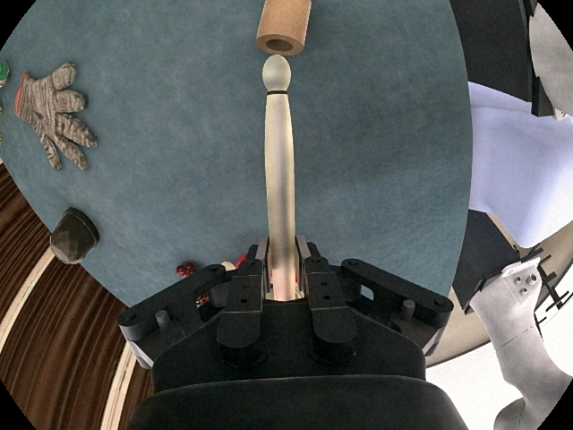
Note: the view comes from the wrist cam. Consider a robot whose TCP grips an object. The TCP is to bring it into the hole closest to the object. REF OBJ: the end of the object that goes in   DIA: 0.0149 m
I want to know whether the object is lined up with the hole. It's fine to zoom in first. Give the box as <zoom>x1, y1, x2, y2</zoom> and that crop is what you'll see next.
<zoom>180, 10, 350, 180</zoom>
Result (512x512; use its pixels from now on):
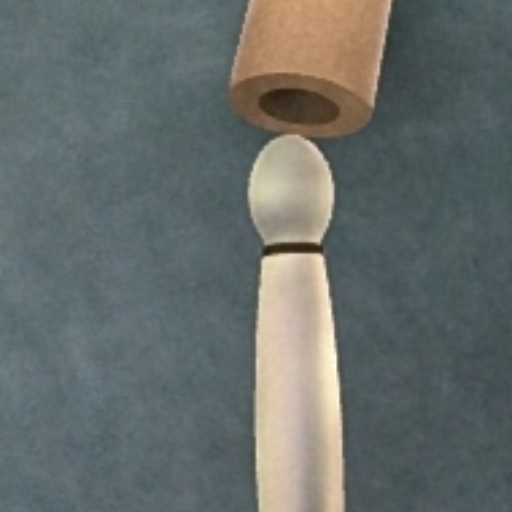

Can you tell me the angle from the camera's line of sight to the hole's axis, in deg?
62

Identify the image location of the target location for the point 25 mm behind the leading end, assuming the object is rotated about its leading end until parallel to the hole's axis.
(266, 259)

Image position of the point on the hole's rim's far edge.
(295, 124)

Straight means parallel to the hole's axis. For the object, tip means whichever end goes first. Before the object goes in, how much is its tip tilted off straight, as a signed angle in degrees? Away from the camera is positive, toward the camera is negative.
-9°

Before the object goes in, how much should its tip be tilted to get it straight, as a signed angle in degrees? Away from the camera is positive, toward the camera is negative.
+9°

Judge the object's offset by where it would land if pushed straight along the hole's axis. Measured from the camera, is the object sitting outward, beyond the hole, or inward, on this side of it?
Inward

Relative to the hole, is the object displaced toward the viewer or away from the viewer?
Toward the viewer

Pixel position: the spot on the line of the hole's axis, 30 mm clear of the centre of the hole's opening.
(274, 239)

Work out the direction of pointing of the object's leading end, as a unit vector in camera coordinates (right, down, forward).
[-0.03, -0.91, -0.41]

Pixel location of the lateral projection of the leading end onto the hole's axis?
(288, 158)

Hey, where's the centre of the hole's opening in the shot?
(298, 107)

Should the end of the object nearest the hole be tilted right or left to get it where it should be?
right

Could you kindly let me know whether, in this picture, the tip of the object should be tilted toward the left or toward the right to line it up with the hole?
The tip should be tilted toward the right.

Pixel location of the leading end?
(289, 136)

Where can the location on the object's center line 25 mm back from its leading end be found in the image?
(293, 265)

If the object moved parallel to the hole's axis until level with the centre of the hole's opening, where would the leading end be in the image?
(300, 82)

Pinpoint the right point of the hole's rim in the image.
(339, 114)

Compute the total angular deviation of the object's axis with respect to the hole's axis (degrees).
14
